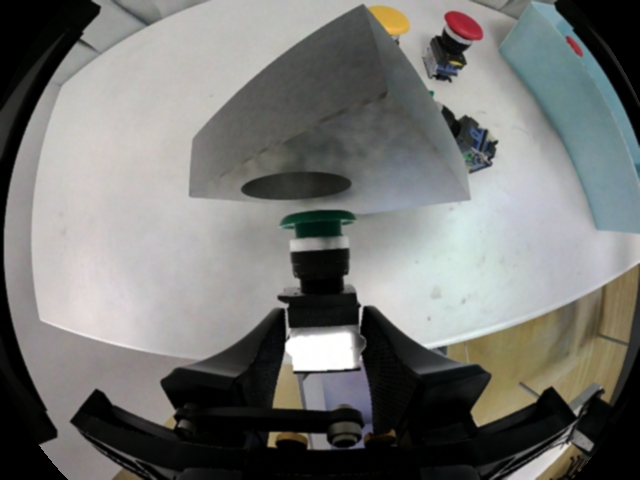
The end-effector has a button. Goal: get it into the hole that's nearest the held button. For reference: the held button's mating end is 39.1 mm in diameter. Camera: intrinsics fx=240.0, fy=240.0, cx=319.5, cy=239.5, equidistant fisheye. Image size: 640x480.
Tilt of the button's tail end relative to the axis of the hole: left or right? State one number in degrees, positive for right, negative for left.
0
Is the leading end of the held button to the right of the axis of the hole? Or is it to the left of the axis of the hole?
right
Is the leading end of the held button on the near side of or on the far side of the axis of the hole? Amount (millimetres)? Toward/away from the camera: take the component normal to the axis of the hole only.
25.3 mm to the far side
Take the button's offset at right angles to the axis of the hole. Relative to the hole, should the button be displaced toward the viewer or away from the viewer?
Toward the viewer
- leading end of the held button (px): [317, 213]
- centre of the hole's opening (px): [296, 188]
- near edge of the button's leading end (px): [319, 207]
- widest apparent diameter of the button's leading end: 70 px
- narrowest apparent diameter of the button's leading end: 10 px
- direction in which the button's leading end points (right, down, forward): [-0.06, -1.00, 0.03]
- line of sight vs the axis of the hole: 76°
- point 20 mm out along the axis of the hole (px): [299, 239]
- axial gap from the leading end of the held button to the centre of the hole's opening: 6.9 mm
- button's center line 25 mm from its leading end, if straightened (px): [321, 264]
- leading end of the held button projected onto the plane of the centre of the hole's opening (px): [317, 199]
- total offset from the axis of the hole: 26.8 mm
